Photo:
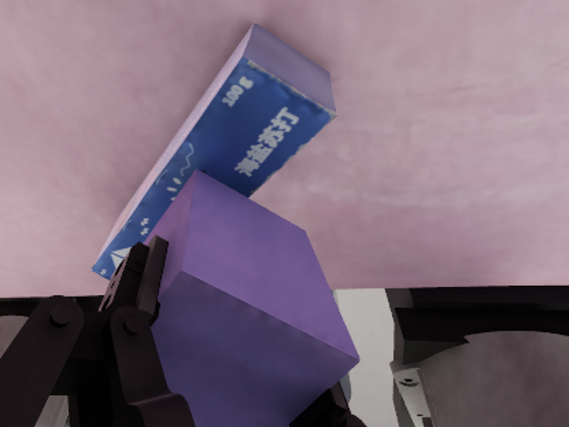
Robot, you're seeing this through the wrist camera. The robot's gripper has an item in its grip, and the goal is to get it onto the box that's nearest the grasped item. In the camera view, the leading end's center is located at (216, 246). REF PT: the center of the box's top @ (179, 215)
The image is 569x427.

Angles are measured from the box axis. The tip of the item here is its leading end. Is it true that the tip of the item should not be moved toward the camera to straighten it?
No

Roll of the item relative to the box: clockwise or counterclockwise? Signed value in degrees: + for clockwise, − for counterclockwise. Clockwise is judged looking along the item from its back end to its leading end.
+1

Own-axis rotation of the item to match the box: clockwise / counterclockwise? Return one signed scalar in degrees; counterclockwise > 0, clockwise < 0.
+1

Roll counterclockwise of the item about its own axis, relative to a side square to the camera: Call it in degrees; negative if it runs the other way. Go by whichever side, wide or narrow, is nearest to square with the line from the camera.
-34

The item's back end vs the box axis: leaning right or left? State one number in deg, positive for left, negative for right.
-6

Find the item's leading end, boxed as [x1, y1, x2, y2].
[129, 166, 305, 314]

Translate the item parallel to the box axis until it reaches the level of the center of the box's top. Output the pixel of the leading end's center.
(220, 222)
